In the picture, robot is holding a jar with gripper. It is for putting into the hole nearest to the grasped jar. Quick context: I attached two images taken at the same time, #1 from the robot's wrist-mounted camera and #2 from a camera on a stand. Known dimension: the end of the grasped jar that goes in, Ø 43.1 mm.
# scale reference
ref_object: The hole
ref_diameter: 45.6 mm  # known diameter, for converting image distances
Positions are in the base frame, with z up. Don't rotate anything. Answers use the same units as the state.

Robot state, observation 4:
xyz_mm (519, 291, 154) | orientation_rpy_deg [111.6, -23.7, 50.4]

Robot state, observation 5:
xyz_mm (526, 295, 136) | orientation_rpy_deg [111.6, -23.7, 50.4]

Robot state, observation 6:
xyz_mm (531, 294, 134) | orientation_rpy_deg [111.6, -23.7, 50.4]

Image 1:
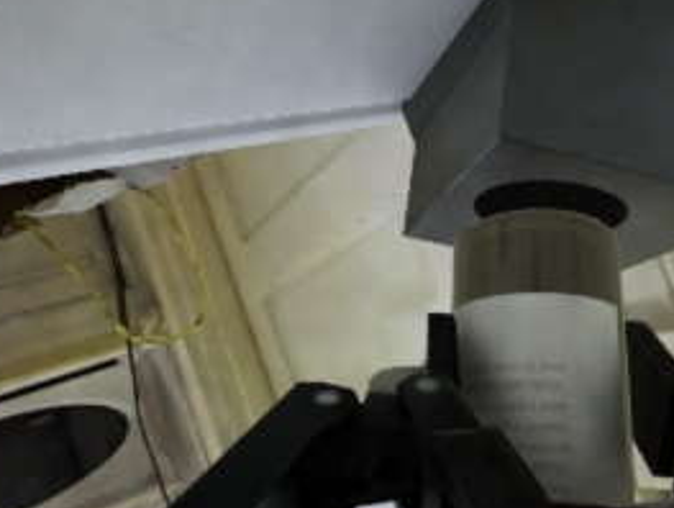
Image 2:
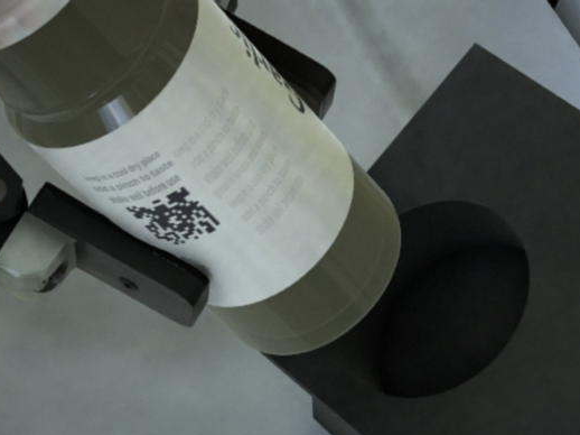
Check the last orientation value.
[111.6, -23.7, 50.4]
